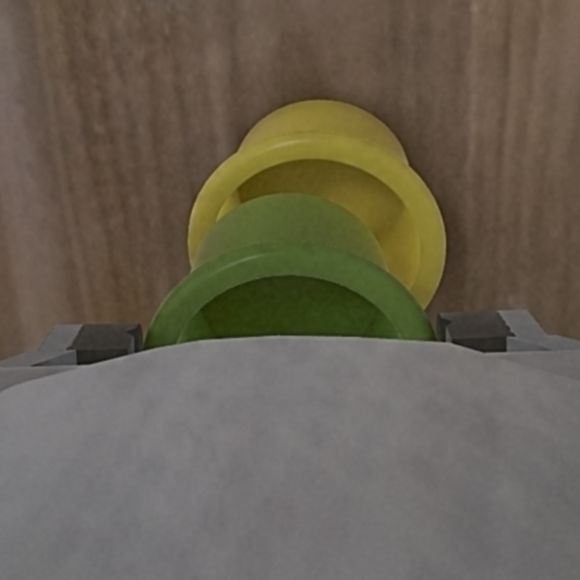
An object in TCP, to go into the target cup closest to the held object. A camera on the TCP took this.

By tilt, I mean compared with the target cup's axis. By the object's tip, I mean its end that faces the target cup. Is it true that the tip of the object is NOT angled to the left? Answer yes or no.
no

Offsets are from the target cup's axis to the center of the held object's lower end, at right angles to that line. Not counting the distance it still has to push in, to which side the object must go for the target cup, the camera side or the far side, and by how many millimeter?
To the far side, 1.9 mm.

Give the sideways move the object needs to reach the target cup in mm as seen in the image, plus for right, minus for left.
+4.6 mm

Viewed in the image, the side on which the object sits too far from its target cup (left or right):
Left

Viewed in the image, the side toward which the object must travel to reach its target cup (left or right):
Right

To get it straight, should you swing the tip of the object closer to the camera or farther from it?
closer
